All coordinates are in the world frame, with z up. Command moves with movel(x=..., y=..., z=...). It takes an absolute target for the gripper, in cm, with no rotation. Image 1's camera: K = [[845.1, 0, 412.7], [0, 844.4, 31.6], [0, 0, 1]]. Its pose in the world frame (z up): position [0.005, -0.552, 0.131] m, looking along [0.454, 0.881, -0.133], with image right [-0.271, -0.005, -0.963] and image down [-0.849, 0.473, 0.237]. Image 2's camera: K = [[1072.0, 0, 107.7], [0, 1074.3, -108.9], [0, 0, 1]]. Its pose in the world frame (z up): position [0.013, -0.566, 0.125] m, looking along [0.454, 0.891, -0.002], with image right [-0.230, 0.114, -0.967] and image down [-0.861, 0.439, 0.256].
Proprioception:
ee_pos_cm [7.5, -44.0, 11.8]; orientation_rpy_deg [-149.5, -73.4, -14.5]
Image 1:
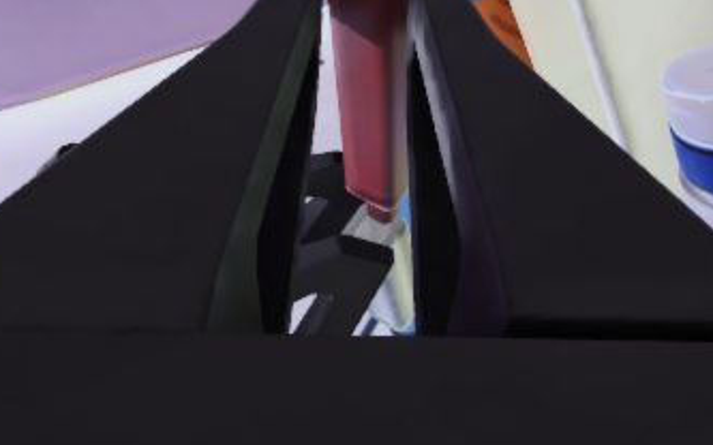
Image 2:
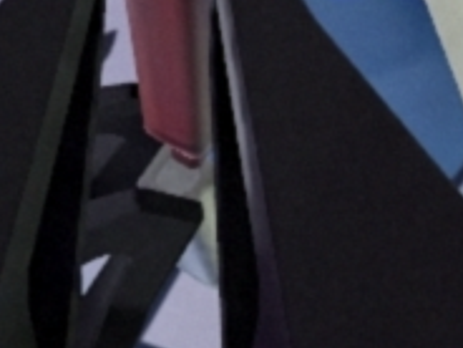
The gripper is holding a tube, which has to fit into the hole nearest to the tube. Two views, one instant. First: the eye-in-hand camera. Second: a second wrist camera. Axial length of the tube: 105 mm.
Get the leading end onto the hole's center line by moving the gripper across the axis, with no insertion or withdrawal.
movel(x=7.2, y=-44.1, z=12.2)
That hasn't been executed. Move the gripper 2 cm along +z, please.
movel(x=7.5, y=-44.0, z=13.8)
